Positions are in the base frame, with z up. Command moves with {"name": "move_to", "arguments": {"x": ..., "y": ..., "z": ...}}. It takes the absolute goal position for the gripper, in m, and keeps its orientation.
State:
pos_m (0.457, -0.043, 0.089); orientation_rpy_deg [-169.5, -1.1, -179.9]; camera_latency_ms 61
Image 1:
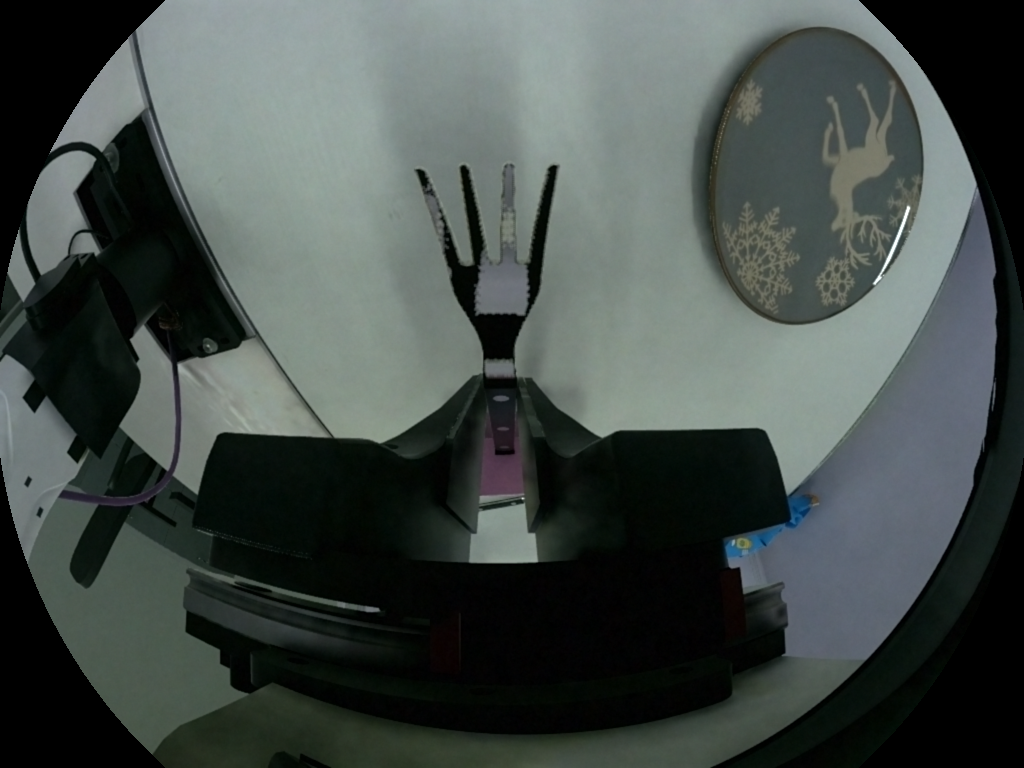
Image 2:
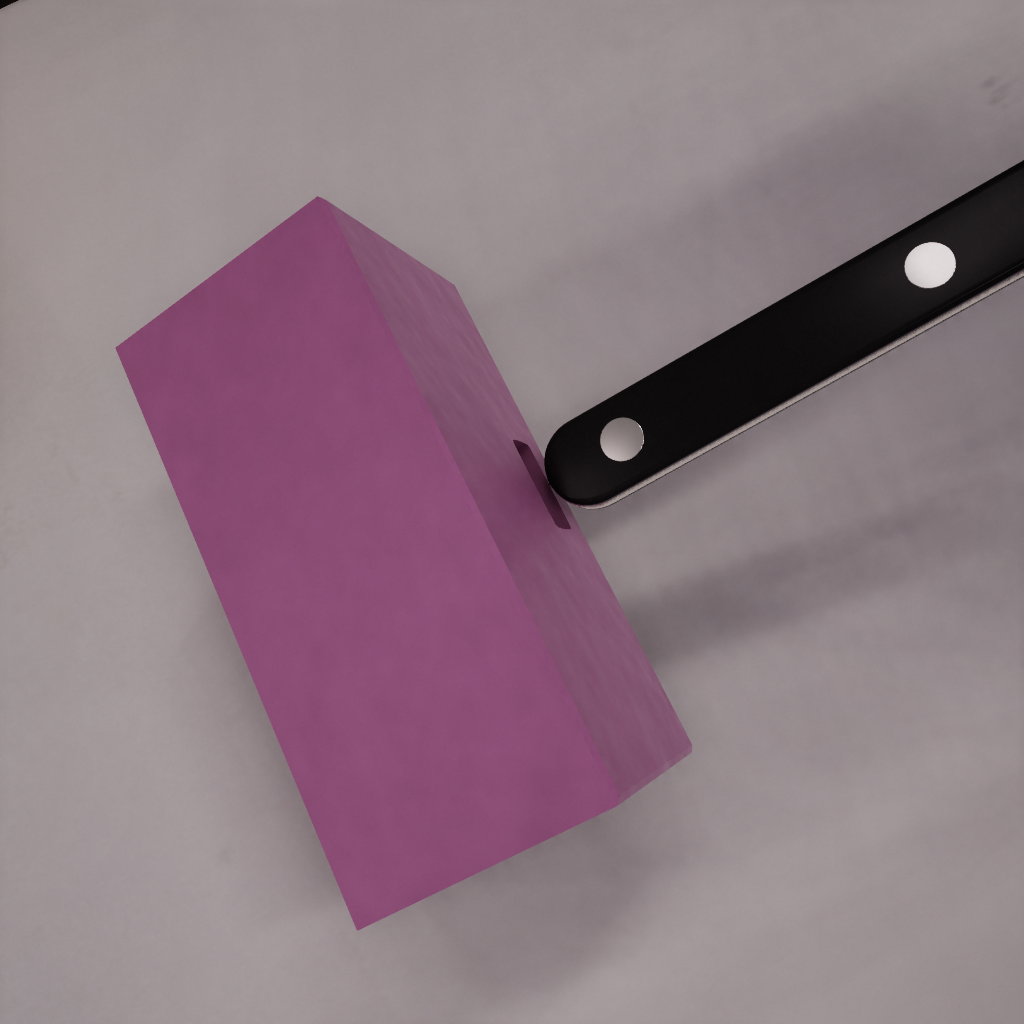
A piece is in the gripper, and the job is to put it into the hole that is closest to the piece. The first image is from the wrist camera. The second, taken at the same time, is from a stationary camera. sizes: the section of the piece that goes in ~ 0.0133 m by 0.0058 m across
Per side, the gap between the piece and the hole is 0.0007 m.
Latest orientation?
[-169.5, -1.1, -179.9]
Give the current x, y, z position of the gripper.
(0.457, -0.043, 0.089)
